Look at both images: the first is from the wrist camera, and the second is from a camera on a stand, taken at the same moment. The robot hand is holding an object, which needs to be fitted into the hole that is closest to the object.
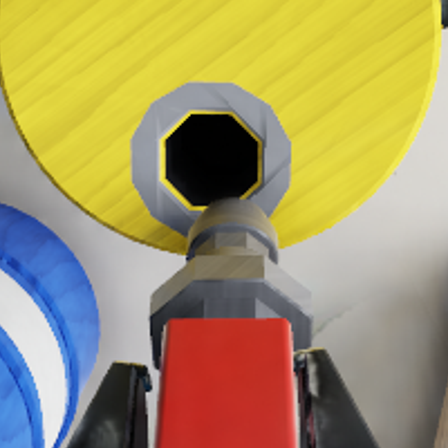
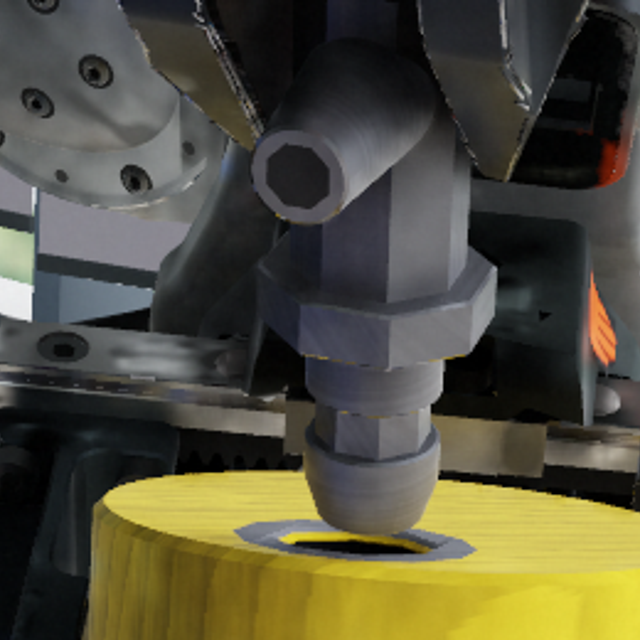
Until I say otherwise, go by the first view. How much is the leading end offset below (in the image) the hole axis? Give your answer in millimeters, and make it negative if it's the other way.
8
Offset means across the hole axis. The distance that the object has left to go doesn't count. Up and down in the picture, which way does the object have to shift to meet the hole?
Up
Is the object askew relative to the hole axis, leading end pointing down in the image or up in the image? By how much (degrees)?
up, 20 degrees
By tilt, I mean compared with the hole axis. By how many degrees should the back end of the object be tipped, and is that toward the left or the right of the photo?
5°, toward the left.
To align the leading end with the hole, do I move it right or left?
left
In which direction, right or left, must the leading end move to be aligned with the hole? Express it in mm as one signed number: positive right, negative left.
-4
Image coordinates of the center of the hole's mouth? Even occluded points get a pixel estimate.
(210, 162)
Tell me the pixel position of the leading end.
(232, 225)
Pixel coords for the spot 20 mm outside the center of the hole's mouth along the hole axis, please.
(192, 197)
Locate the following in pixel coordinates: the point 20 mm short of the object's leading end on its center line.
(231, 321)
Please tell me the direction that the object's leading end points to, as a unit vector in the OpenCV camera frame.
[0.04, -0.60, 0.80]
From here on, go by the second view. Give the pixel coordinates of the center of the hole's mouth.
(355, 541)
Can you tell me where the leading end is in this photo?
(369, 512)
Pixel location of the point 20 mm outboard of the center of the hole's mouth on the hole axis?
(367, 323)
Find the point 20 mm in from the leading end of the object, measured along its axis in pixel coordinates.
(376, 307)
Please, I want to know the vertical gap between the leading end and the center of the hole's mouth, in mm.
4 mm
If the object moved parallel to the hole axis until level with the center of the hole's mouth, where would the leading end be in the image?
(367, 556)
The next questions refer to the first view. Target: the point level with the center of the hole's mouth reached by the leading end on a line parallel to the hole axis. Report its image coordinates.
(235, 218)
